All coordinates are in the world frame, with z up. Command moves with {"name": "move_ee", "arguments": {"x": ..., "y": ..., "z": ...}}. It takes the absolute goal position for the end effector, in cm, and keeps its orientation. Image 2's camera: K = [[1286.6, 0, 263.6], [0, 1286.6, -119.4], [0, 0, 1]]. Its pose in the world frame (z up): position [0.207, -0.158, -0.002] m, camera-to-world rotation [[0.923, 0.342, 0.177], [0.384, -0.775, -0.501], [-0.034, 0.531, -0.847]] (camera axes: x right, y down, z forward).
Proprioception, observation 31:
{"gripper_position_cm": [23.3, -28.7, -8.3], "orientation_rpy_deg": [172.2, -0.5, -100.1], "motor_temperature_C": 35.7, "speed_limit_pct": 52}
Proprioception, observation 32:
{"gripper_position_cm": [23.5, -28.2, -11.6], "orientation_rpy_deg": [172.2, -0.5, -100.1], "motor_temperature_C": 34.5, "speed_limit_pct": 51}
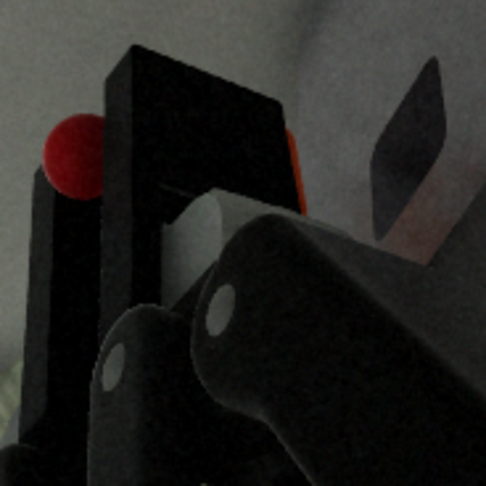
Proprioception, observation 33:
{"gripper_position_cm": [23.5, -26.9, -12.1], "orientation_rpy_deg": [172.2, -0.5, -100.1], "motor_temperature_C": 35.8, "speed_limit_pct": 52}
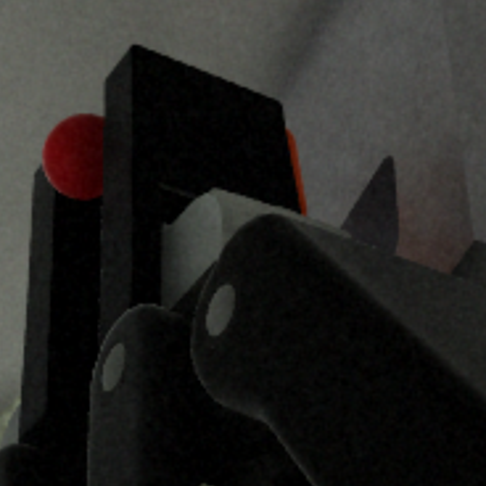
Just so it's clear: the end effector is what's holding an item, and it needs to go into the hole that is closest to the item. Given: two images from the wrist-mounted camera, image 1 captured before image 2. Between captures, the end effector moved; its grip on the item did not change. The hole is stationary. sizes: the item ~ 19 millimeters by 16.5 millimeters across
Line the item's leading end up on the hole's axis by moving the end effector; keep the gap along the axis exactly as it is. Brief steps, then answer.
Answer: Now at [23.5, -26.9, -12.1]
Move by [0.0, 0.2, 0.2]
x: 23.5 + 0.0 = 23.5
y: -26.9 + 0.2 = -26.7
z: -12.1 + 0.2 = -11.9
=> {"name": "move_ee", "arguments": {"x": 23.5, "y": -26.7, "z": -11.9}}

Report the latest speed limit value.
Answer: 52%

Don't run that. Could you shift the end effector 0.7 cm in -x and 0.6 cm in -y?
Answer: {"name": "move_ee", "arguments": {"x": 22.8, "y": -27.5, "z": -12.1}}
